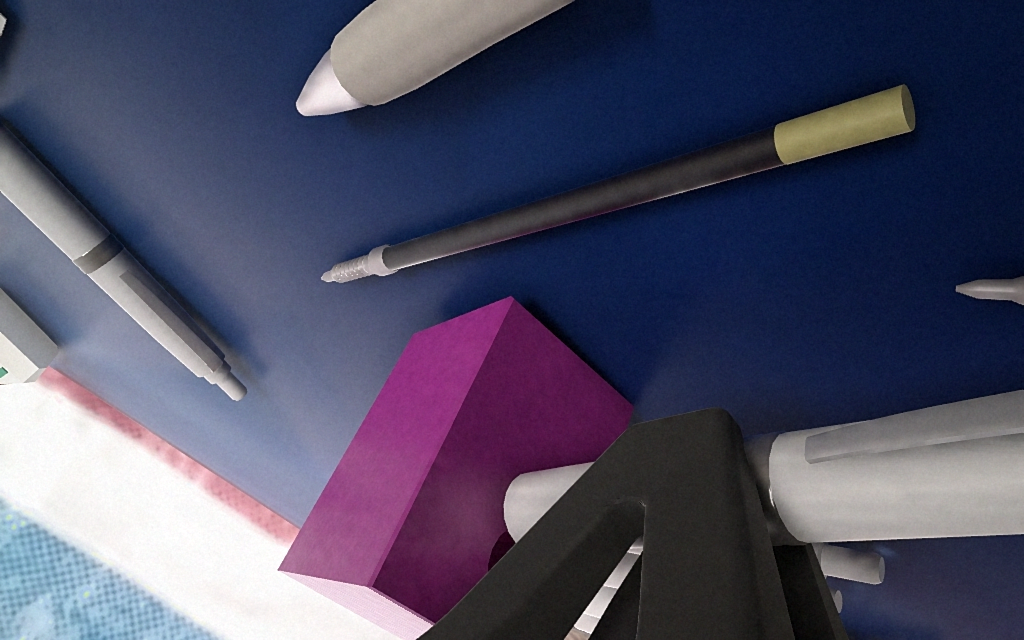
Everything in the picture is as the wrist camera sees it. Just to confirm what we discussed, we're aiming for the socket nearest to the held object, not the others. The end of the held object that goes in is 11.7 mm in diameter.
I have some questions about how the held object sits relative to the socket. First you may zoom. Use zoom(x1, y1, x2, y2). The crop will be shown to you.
zoom(370, 300, 700, 630)
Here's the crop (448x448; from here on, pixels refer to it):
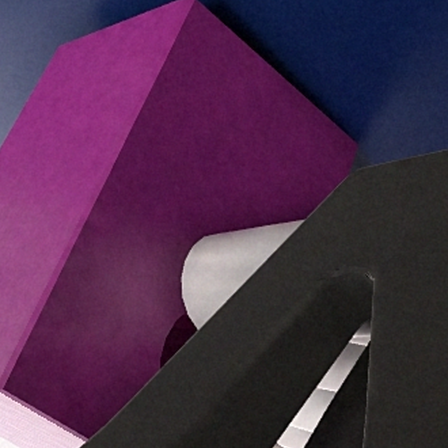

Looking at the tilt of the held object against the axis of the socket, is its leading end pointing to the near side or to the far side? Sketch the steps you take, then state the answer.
If it were straight, the held object would be seen about 40° from end-on
It's seen about 43° from end-on
Its tail end leans 43 - 40 = 3° to the far side, so its leading end points to the near side
=> Near side

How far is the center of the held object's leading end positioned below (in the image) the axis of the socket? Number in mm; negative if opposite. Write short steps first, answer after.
Leading end at (219, 286), socket at (207, 366)
Gap along the axis ≈ 2.2 mm
Pushed straight in, it lands at (207, 286)
Its miss has a component of 79.5 px toward the top of the picture
Scale that way ≈ 9.4 px/mm
Offset = 79.5 / 9.4 = 8.5 mm
=> -8.5

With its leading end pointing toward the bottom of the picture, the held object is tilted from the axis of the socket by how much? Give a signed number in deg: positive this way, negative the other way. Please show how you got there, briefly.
Leading end at (219, 286)
10 mm back along its center line: (285, 279)
If it were straight, that would be at (282, 286)
The difference has a component of 6.8 px toward the top of the picture
At about 10.03 px/mm, that's 6.8 / 10.03 = 0.7 mm
Its tail end leans asin(0.7 / 10) = 4° that way, so its leading end points toward the bottom of the picture
=> 4

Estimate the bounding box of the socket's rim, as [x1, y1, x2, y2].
[160, 303, 251, 430]
